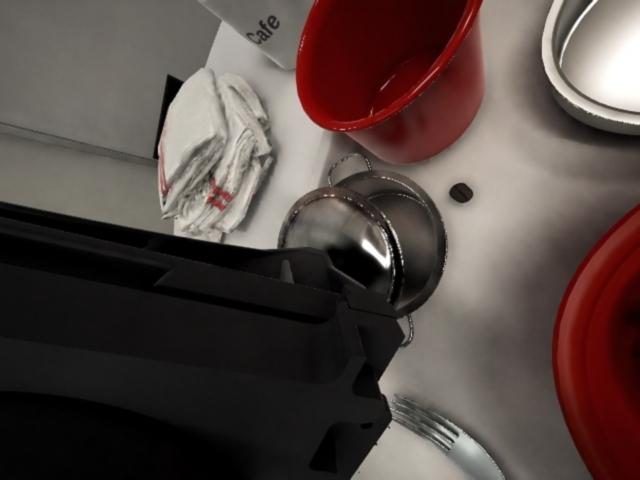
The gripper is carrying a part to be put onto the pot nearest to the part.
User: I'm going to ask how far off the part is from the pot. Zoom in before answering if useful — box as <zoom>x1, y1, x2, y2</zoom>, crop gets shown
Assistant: <zoom>210, 120, 570, 480</zoom>
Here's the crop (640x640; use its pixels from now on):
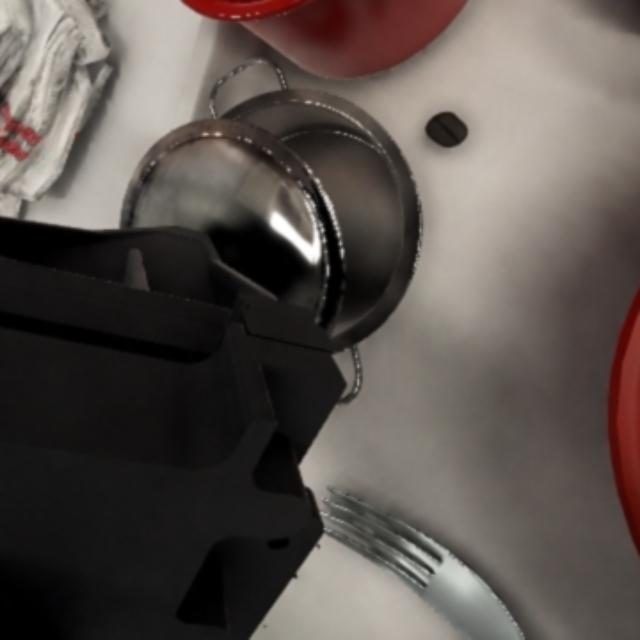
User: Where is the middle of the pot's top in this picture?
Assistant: (270, 223)
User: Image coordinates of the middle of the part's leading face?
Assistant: (212, 254)
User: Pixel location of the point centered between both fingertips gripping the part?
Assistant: (181, 255)
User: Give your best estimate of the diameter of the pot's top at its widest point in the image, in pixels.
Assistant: 271 px
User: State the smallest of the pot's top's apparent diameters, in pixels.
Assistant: 249 px
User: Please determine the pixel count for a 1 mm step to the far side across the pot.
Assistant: 2.4
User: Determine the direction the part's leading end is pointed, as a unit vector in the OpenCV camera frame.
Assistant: [0.60, -0.10, 0.79]
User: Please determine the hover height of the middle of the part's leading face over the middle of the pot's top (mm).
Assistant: 15.3 mm
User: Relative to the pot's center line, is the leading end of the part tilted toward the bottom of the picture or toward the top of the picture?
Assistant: Up
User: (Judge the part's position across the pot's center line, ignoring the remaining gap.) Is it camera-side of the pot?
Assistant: No.
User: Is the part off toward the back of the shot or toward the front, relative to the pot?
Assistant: Toward the back
